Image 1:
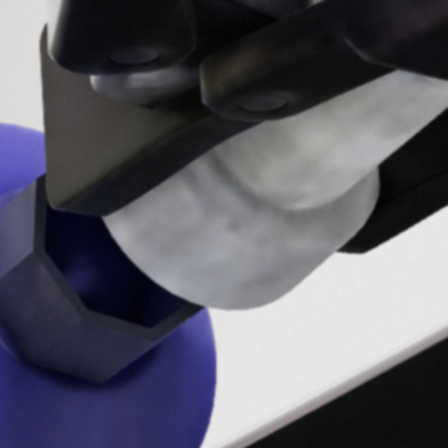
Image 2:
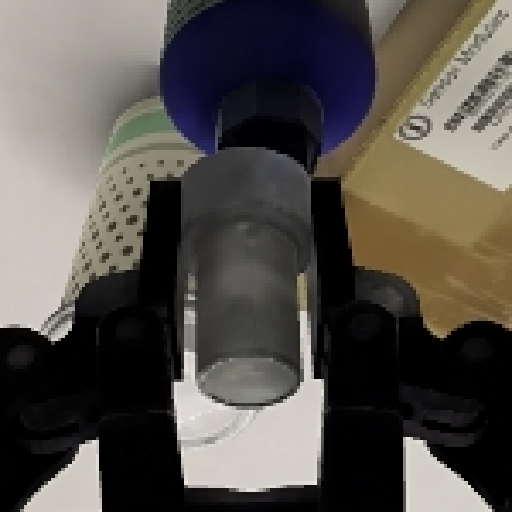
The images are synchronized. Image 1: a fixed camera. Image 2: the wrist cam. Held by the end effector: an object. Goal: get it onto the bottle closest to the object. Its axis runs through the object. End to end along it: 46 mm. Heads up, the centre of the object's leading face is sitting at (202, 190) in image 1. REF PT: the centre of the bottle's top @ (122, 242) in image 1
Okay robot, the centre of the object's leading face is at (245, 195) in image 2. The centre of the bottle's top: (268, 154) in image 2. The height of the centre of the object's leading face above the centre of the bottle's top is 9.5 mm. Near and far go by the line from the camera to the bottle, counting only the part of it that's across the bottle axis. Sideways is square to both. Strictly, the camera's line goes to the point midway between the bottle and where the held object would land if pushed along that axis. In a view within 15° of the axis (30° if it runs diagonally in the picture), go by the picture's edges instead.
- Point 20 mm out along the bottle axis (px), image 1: (216, 164)
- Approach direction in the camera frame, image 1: [-0.52, 0.41, 0.75]
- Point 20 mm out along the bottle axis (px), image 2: (270, 225)
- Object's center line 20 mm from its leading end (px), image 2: (246, 270)
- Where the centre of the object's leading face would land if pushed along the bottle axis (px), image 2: (245, 163)
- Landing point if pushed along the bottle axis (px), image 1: (157, 226)
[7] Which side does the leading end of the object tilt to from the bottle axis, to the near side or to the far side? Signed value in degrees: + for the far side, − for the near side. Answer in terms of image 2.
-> 0
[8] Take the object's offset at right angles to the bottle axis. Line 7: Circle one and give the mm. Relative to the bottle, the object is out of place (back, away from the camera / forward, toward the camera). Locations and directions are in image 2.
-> Back, away from the camera, 3 mm
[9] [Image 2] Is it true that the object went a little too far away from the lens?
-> Yes
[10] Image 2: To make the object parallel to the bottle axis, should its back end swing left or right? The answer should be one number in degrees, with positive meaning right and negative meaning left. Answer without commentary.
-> -1
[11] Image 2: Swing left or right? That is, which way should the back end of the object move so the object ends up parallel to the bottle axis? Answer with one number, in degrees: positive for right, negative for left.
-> -1
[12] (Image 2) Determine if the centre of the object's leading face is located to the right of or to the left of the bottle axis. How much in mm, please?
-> 5 mm left
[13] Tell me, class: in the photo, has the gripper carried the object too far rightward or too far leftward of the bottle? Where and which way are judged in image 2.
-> It has carried it too far leftward.
